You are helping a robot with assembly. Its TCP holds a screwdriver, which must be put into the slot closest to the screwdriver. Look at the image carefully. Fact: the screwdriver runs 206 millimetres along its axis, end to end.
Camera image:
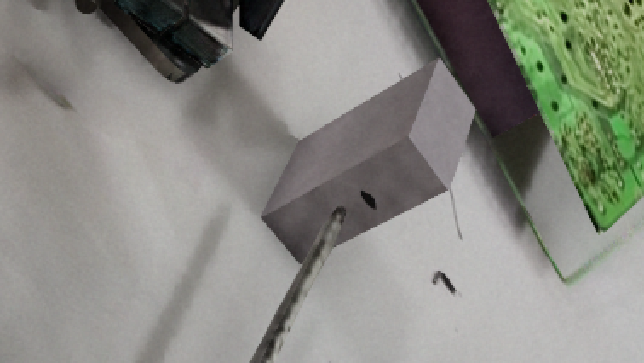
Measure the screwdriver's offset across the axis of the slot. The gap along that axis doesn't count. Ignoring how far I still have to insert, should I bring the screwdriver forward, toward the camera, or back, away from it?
I should bring it forward.

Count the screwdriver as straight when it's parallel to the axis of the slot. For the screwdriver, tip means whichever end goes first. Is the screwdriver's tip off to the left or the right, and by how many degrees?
The right, 3°

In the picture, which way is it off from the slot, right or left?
left

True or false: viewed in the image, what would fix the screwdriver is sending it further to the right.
True

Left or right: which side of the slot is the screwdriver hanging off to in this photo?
left

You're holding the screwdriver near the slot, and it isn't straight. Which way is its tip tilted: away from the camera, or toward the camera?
toward

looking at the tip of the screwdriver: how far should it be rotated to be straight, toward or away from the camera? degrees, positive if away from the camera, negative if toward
+2°
